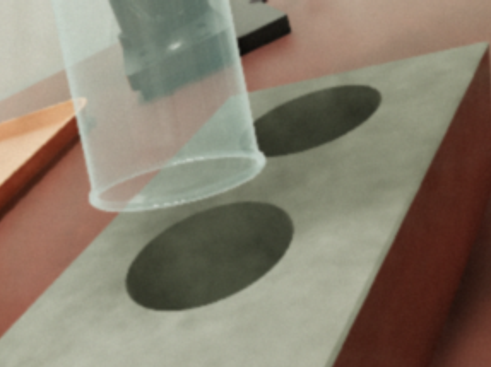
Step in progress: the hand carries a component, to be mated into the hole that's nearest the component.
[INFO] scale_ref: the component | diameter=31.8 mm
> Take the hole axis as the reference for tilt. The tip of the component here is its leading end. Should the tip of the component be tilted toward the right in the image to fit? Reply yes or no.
yes
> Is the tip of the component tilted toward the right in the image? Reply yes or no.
no
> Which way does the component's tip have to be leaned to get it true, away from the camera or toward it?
Away
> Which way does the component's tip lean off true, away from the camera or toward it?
Toward
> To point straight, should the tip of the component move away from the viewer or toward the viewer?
away
